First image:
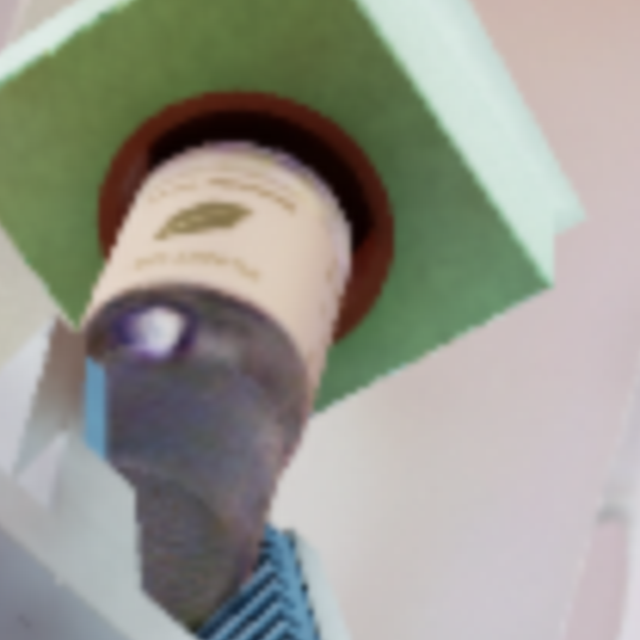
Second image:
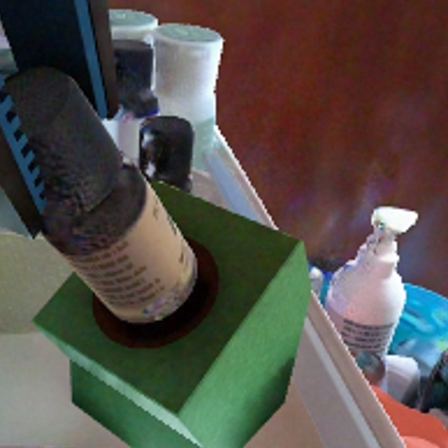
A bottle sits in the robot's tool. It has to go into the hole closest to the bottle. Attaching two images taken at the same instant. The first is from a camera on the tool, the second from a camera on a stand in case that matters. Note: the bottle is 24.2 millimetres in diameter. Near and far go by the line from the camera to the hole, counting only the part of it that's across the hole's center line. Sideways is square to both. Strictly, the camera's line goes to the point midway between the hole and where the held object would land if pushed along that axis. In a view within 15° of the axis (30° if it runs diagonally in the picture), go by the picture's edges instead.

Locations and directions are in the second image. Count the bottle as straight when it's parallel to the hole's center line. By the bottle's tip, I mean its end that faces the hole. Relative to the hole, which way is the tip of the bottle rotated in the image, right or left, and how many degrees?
Right, 4 degrees
